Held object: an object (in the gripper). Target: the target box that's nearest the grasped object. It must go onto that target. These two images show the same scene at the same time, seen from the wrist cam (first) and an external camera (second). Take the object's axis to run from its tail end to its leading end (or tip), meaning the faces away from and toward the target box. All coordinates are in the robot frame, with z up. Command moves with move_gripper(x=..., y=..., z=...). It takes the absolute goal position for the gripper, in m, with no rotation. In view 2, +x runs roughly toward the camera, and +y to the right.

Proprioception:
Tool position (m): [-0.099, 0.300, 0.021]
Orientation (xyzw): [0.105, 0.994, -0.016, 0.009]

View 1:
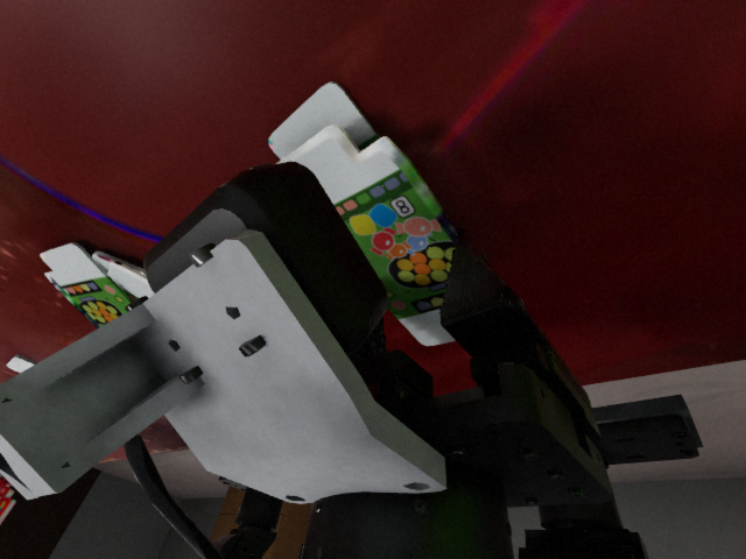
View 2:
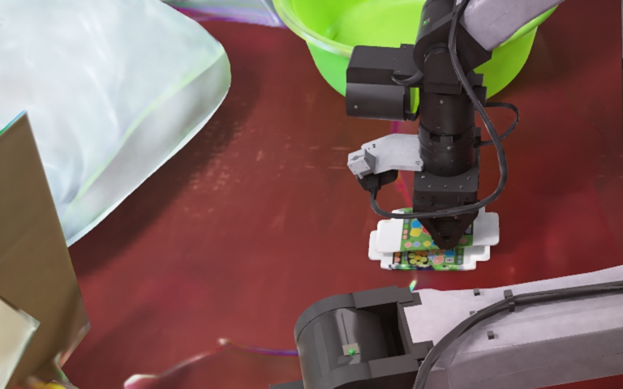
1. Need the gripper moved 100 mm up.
move_gripper(x=-0.099, y=0.300, z=0.121)
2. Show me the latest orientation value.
[0.105, 0.994, -0.016, 0.009]
